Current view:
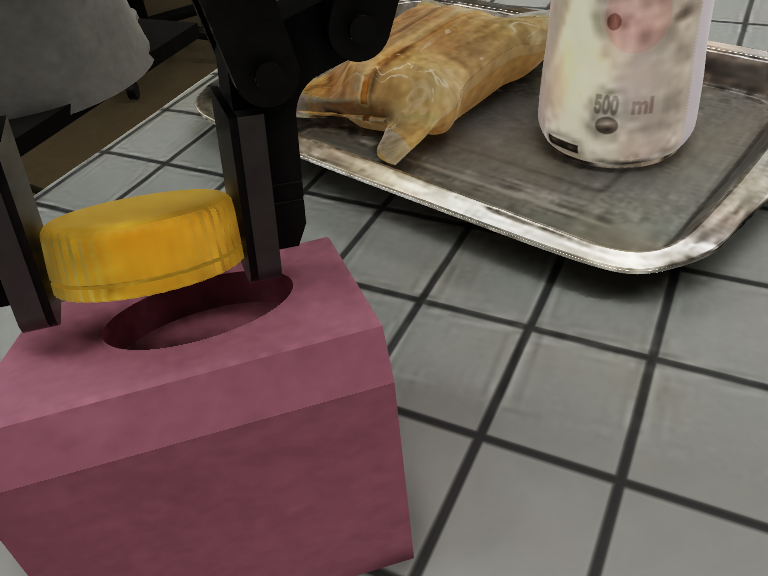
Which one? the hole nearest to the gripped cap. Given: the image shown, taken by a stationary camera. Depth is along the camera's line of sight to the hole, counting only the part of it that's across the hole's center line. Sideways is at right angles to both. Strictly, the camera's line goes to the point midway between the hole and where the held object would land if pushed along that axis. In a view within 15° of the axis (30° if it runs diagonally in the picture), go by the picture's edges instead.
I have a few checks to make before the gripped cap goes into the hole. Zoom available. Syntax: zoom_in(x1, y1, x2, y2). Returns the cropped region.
zoom_in(0, 116, 460, 576)
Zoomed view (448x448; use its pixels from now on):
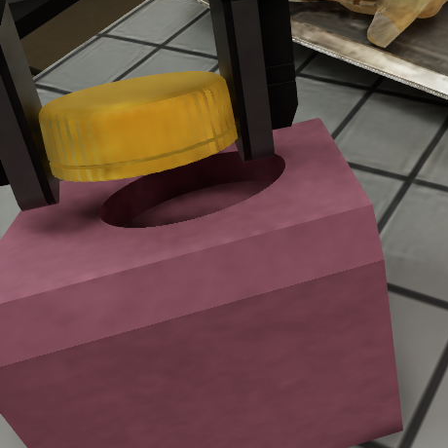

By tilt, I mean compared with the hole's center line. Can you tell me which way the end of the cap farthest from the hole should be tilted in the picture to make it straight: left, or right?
Left

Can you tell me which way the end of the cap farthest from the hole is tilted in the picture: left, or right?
Right
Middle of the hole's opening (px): x=194, y=185

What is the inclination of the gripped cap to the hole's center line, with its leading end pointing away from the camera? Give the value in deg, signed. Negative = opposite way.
-1
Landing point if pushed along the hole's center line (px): x=163, y=196
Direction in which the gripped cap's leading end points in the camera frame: [0.13, 0.94, 0.30]
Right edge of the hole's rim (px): x=283, y=158

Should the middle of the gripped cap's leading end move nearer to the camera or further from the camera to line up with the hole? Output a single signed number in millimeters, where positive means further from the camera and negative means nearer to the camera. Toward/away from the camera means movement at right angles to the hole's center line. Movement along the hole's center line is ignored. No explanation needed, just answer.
1.2
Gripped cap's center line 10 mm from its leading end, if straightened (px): x=134, y=107
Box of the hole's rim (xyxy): [99, 150, 285, 227]
